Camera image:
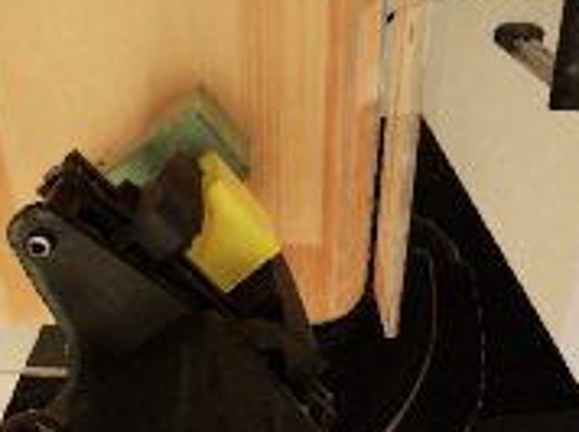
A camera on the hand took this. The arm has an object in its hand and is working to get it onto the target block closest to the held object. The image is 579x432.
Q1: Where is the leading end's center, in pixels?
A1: (205, 208)

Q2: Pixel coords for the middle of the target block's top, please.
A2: (152, 193)

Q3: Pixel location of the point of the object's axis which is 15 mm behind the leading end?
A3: (210, 226)

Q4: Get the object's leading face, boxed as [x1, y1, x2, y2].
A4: [142, 147, 266, 263]

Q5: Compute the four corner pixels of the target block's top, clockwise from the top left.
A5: (55, 210), (194, 106), (253, 176), (115, 268)

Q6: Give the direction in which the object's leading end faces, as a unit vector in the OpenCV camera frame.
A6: [-0.15, -0.39, 0.91]

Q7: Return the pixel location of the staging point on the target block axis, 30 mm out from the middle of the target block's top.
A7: (134, 242)

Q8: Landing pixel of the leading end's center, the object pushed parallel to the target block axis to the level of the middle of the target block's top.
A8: (206, 202)

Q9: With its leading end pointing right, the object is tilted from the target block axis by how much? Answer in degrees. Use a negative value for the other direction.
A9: -9

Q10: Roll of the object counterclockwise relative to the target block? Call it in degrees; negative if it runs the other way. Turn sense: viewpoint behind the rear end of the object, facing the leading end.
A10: -1

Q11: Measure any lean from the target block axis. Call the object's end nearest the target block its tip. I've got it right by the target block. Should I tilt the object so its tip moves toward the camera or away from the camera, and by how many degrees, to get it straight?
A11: Tip toward the camera, 10°

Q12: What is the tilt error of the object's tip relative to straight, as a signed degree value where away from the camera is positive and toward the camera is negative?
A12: +10°

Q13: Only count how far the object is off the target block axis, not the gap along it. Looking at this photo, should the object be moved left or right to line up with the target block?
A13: It should be moved left.

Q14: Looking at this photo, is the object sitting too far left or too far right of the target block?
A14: It's sitting too far right.
